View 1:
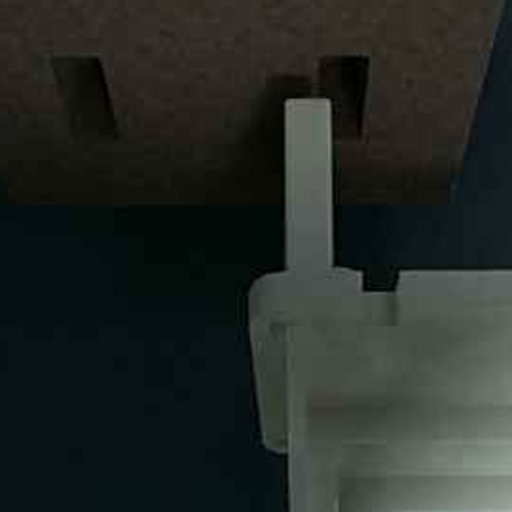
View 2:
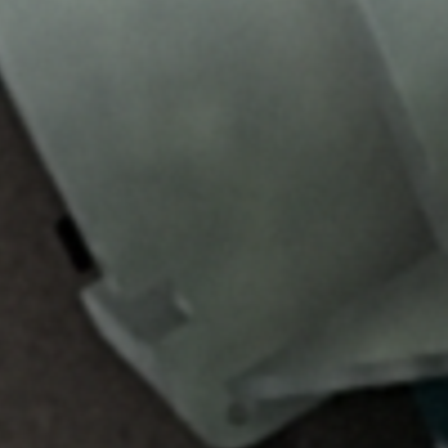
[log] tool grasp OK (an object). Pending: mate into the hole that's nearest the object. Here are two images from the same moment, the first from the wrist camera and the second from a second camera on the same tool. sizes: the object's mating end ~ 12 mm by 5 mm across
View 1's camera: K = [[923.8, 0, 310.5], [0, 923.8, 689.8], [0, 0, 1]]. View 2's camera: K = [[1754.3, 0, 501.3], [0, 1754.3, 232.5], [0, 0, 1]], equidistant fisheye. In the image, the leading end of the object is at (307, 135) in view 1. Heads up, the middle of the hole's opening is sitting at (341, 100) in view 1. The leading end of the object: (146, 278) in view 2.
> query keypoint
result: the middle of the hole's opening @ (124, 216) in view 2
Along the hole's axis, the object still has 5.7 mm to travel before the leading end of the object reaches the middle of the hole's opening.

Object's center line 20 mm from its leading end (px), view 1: (308, 302)
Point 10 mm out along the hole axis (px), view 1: (344, 179)
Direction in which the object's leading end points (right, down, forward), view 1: [-0.01, -0.99, 0.12]
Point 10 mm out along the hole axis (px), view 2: (156, 243)
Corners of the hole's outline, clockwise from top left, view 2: (52, 223), (171, 158), (195, 209), (78, 275)
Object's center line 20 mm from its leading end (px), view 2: (225, 347)
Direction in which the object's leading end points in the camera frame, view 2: [-0.49, -0.25, 0.83]
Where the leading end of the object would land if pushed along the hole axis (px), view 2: (129, 262)
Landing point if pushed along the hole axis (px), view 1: (305, 90)

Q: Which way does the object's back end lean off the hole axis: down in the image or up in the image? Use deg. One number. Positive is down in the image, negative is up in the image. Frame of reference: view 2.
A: 0.6

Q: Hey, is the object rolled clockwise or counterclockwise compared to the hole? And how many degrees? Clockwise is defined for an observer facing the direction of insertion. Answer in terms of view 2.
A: 1.1° counterclockwise

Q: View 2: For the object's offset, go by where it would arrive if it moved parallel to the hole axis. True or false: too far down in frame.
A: True

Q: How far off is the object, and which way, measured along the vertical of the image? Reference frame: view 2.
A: 4.4 mm toward the bottom

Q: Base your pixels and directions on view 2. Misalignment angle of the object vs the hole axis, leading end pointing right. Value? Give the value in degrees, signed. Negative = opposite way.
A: -1.5

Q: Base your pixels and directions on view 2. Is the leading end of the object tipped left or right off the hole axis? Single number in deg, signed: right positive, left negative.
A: -1.5

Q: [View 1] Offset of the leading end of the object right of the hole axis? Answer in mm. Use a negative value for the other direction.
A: -4.0

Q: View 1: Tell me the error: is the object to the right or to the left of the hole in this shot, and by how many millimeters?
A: To the left, 4.0 millimeters

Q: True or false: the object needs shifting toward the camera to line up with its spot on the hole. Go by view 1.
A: False

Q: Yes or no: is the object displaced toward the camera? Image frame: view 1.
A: Yes
